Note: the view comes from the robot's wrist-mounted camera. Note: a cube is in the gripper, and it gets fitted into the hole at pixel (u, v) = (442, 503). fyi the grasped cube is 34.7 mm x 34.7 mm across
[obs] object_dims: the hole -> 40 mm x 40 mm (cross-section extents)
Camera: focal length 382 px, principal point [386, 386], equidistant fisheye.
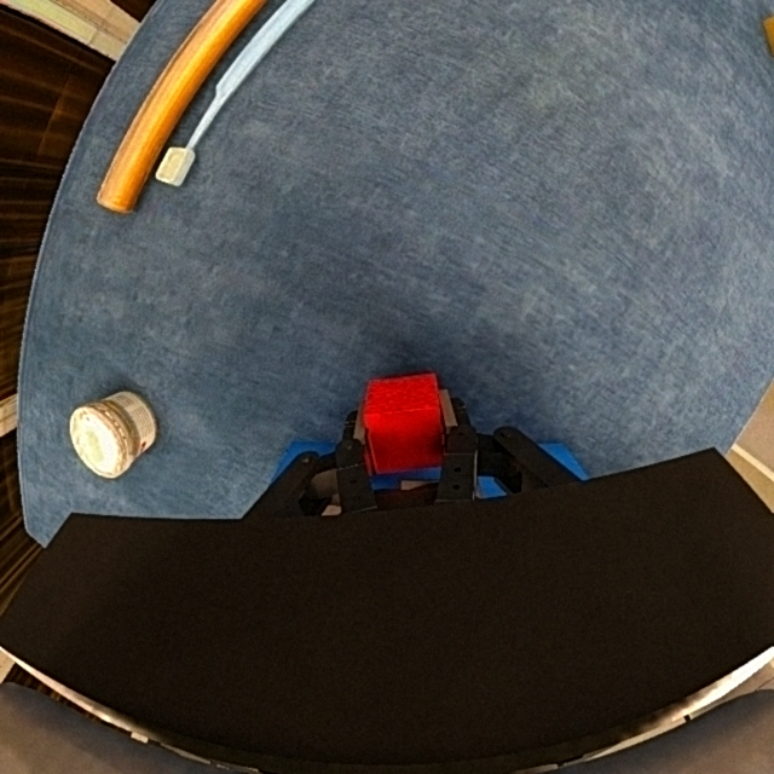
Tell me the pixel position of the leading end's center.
[410, 449]
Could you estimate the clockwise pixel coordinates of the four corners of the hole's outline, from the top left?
[401, 480], [474, 480], [488, 527], [401, 528]
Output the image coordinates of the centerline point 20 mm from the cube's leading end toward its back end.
[405, 418]
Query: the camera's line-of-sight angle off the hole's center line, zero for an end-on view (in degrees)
53.4°
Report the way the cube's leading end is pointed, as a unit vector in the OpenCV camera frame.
[0.16, 0.88, 0.45]
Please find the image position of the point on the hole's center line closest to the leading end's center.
[444, 475]
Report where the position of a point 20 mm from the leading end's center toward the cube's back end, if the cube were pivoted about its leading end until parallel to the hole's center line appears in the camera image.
[411, 415]
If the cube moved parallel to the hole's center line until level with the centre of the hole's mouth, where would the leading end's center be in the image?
[409, 476]
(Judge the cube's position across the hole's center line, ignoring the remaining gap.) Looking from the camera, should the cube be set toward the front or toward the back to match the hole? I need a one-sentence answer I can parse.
It should be set toward the front.
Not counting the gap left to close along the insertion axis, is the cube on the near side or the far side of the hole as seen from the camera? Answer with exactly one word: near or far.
far
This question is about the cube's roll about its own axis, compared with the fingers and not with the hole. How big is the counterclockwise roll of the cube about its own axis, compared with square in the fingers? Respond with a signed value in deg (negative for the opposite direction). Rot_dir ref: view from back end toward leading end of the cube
-1.7
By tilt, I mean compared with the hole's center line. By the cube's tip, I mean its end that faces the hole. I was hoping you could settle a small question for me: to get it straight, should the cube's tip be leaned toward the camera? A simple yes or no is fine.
Yes
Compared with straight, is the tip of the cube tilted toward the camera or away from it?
The tip is tilted 8.8° away from the camera.
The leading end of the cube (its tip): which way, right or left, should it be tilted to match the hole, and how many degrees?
Left, 8.4°
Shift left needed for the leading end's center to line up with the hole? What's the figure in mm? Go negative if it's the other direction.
-18
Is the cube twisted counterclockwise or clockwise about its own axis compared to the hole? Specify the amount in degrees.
clockwise, 1.3°
